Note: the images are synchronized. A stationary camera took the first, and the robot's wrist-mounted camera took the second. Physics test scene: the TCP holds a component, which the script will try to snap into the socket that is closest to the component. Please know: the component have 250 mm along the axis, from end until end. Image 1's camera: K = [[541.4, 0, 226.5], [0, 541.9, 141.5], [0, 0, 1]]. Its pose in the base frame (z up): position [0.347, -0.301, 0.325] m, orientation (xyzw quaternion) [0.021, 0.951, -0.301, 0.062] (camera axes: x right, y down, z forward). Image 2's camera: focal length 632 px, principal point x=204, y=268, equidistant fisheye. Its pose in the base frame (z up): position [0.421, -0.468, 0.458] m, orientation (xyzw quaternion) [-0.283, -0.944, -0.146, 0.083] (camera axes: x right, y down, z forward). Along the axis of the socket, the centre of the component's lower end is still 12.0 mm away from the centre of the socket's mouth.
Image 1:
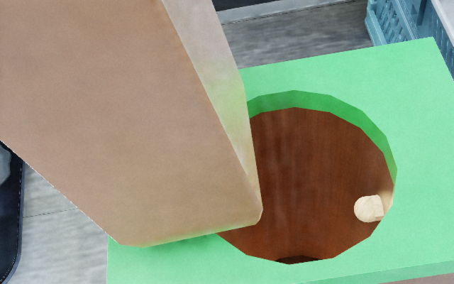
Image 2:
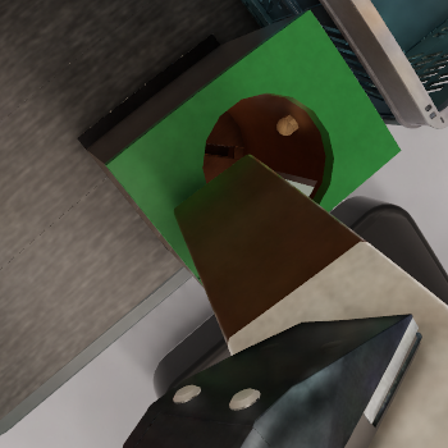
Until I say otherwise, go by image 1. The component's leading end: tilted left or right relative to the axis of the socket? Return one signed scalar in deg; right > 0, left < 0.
+8
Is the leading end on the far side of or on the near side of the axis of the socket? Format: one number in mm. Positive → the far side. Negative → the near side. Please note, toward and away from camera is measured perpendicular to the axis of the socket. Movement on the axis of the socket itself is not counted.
-4.1
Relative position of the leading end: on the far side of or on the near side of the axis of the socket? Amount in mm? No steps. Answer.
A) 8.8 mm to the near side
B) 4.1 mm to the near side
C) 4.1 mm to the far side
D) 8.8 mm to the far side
B
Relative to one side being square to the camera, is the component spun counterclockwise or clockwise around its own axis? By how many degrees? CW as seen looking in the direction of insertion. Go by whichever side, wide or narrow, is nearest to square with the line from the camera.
clockwise, 24°
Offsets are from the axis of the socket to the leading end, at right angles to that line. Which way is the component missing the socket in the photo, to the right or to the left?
It's missing it to the left.
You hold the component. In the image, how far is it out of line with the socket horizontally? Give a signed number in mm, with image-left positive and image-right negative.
+30.7 mm
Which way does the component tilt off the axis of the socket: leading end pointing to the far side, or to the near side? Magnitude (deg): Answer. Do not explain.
far side, 1°
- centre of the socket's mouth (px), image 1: x=291, y=168
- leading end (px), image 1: x=195, y=177
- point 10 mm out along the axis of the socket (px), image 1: x=290, y=151
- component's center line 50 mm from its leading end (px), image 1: x=130, y=77
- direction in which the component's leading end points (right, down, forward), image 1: [0.26, 0.52, 0.81]
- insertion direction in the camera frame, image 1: [0.13, 0.57, 0.81]
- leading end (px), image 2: x=235, y=215
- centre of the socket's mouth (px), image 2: x=270, y=163
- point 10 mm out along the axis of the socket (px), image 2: x=277, y=164
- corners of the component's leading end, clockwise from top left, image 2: x=176, y=205, x=242, y=156, x=291, y=225, x=228, y=271
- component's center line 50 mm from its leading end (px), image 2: x=260, y=248
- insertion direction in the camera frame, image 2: [-0.24, -0.23, 0.94]
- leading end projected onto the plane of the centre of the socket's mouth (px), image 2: x=228, y=211
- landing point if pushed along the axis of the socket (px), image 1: x=202, y=196
